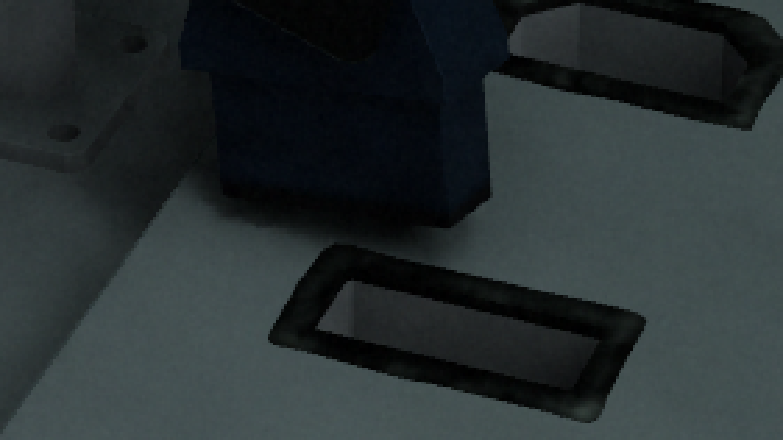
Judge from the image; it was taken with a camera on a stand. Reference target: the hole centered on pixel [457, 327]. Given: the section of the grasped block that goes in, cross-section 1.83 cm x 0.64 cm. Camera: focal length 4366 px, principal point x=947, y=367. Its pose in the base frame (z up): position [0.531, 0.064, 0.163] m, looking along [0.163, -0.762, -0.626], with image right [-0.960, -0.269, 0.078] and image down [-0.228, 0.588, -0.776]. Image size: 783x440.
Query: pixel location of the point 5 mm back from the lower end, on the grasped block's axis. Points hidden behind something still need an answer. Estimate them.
x=351, y=129
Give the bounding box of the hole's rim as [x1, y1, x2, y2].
[306, 265, 608, 392]
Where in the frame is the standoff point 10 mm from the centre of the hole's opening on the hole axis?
x=458, y=212
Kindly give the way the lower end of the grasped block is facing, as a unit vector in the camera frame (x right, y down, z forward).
[0.02, 0.91, 0.42]
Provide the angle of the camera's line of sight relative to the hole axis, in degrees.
51°
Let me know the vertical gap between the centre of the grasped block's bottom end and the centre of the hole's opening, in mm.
3 mm
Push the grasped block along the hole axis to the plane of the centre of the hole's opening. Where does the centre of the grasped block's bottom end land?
x=357, y=232
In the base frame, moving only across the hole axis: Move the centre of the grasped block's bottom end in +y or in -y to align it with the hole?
+y
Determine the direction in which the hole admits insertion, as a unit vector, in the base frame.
[0.00, 0.00, -1.00]
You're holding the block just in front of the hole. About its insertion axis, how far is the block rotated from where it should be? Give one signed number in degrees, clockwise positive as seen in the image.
+7°
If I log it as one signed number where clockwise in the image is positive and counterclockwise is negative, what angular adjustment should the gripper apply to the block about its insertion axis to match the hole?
-7°
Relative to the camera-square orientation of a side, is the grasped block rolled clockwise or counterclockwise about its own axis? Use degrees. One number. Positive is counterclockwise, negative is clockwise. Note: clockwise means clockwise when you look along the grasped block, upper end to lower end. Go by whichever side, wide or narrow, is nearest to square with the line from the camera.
-31
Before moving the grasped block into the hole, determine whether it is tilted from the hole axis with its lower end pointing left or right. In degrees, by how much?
Right, 4°
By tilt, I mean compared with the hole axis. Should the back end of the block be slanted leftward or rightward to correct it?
It should be slanted rightward.
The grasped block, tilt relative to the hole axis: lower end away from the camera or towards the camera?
Towards
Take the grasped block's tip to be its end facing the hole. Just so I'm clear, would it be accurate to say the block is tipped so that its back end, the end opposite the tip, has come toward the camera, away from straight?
No
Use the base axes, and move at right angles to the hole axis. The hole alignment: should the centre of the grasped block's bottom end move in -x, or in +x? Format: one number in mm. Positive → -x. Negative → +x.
10
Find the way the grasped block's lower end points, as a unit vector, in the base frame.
[-0.16, 0.20, -0.97]
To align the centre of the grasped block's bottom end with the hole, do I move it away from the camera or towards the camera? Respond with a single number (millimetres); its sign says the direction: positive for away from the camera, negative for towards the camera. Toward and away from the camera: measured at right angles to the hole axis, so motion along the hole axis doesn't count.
-11
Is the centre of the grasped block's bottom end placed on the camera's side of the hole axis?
No
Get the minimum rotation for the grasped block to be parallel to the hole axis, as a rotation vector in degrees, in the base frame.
[-12, -9, 0]
